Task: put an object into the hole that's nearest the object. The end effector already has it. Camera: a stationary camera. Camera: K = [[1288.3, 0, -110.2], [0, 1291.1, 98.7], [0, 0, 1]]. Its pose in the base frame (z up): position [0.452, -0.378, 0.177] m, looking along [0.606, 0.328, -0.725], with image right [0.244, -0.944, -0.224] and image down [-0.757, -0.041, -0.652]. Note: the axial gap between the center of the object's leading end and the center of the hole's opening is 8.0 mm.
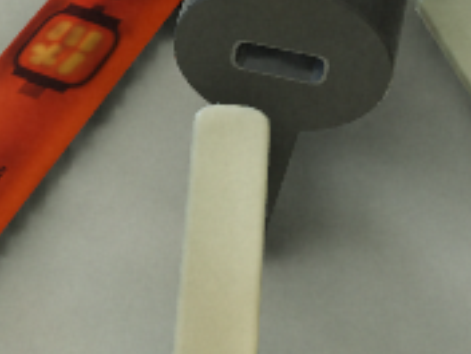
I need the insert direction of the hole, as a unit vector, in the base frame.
[0.99, -0.12, 0.00]
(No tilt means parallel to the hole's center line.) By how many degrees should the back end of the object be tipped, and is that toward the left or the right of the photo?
9°, toward the left.
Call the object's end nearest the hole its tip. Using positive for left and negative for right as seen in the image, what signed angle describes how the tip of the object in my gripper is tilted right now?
9°
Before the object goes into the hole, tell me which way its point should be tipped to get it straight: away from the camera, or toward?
Away
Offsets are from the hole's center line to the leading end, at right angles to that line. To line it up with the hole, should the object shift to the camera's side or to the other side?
the camera's side
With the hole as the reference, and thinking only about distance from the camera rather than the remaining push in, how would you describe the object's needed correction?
Closer to the camera
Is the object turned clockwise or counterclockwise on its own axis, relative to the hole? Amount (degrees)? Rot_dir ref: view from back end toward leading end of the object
1° counterclockwise
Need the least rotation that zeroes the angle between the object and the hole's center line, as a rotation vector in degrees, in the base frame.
[2, 14, -7]
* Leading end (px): (232, 109)
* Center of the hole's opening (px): (279, 62)
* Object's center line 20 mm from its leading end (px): (221, 258)
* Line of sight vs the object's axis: 64°
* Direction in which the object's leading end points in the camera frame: [0.18, -0.89, 0.42]
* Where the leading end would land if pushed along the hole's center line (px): (244, 62)
